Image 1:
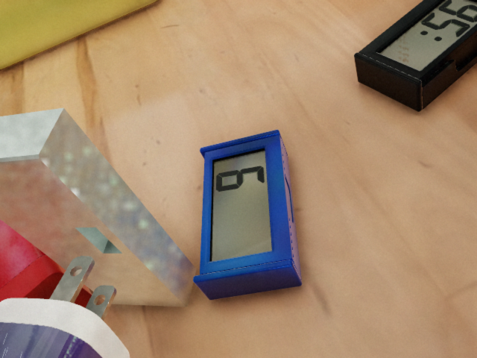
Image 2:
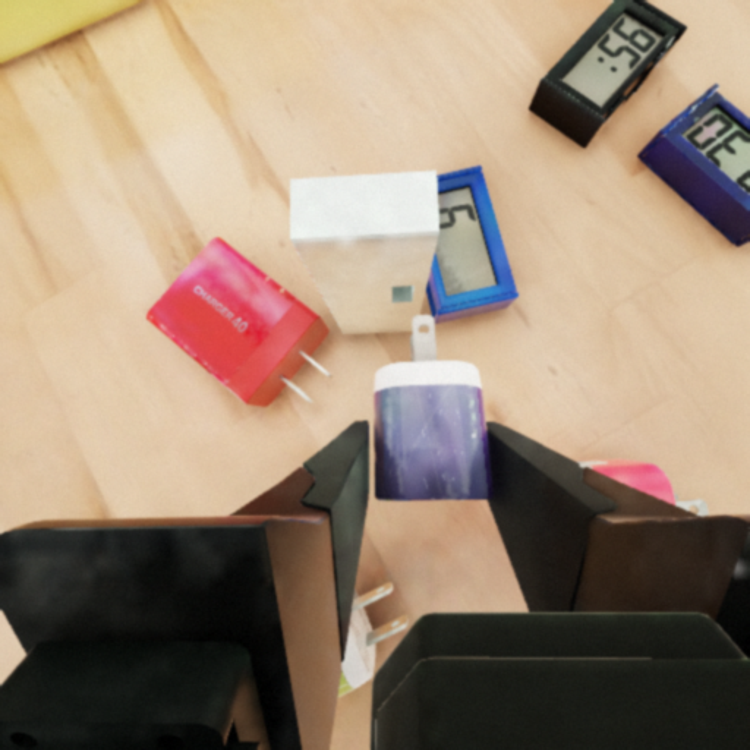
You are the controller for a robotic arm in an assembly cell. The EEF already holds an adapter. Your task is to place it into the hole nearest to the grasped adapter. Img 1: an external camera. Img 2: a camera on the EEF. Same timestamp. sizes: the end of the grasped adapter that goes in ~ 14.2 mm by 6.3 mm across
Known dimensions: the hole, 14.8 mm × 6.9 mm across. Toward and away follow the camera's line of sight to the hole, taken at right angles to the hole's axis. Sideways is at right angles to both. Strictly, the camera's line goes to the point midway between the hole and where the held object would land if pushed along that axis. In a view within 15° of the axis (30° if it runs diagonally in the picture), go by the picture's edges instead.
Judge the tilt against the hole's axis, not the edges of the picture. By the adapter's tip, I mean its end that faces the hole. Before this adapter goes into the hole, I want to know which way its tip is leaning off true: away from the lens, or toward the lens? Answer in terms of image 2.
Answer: Away from the lens
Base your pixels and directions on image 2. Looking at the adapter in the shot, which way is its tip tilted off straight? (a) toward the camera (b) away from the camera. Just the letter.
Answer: b
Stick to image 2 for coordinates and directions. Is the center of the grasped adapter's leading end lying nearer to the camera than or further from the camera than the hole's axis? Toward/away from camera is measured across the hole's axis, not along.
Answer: Nearer
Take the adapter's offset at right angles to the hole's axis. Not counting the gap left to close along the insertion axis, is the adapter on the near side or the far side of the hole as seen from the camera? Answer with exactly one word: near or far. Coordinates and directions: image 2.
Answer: near
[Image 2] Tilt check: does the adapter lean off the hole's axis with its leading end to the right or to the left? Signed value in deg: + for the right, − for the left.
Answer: -0.4
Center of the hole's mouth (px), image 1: (99, 240)
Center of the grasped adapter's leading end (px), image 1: (97, 272)
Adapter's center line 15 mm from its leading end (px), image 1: (70, 323)
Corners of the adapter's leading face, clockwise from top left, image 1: (74, 255), (94, 255), (118, 288), (99, 287)
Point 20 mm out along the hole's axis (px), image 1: (73, 308)
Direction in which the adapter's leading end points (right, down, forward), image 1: [0.22, -0.68, 0.70]
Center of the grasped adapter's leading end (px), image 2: (421, 325)
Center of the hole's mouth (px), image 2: (402, 294)
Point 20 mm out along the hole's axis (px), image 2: (405, 356)
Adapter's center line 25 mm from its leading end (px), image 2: (425, 403)
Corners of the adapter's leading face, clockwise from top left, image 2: (412, 314), (433, 314), (428, 334), (410, 334)
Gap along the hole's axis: 10.9 mm
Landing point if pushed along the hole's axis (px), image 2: (419, 291)
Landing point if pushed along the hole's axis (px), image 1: (110, 236)
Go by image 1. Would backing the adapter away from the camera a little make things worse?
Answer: No
